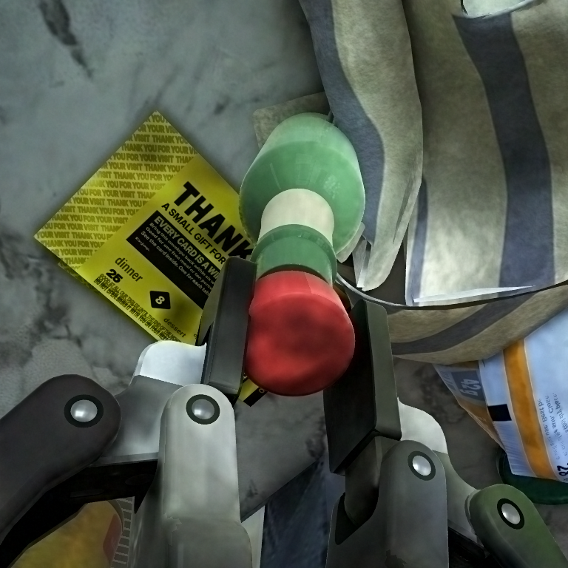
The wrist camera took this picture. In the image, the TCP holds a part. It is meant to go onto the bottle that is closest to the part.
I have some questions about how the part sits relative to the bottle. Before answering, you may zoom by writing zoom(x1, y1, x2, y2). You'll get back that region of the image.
zoom(210, 220, 400, 410)
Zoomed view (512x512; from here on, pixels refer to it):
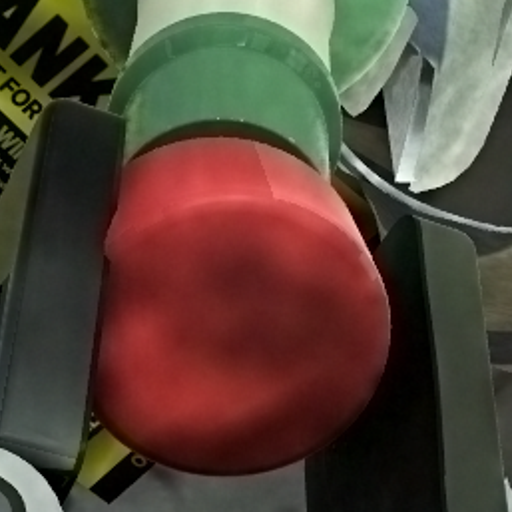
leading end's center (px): [214, 274]
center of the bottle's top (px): [219, 220]
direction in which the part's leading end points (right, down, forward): [-0.09, -0.37, 0.92]
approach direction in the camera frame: [0.02, -0.45, 0.89]
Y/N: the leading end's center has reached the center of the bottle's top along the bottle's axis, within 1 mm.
no
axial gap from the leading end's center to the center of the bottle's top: 10.3 mm
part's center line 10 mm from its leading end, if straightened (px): [213, 337]
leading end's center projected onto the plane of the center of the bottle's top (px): [216, 218]
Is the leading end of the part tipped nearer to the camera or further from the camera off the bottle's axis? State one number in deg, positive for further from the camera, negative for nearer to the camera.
5
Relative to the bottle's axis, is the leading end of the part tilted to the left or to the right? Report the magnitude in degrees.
7 deg left
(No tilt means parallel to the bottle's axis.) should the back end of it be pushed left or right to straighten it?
left
